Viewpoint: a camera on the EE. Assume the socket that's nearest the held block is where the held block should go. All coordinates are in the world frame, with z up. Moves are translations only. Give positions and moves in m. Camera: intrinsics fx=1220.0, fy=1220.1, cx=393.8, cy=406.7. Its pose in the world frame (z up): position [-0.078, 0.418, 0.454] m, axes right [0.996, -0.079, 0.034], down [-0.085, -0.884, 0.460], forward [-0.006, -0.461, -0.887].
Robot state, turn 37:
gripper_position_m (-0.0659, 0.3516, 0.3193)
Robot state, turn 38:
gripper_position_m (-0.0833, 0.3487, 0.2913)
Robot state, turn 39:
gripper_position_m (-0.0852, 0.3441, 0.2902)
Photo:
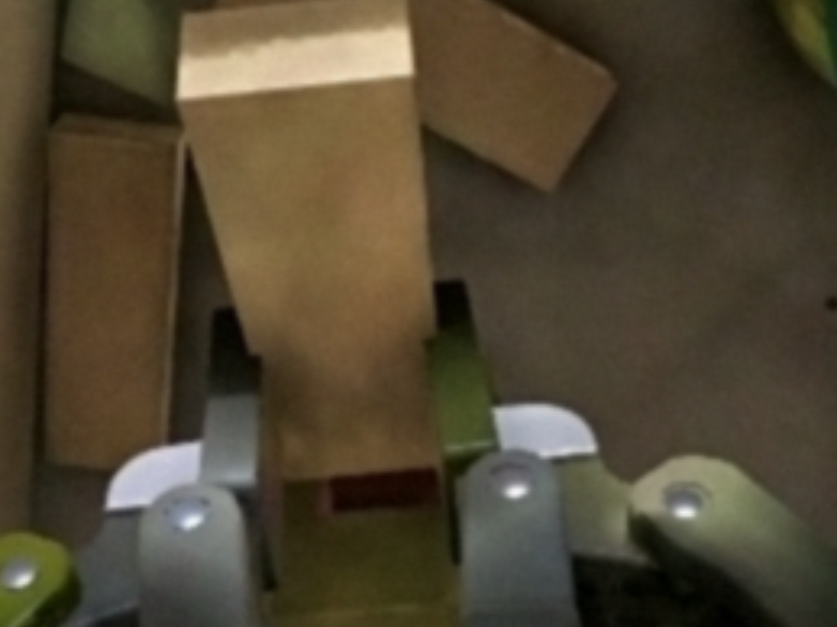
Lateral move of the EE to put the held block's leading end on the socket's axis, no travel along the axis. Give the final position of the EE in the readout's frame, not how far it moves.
(-0.0813, 0.3474, 0.2852)
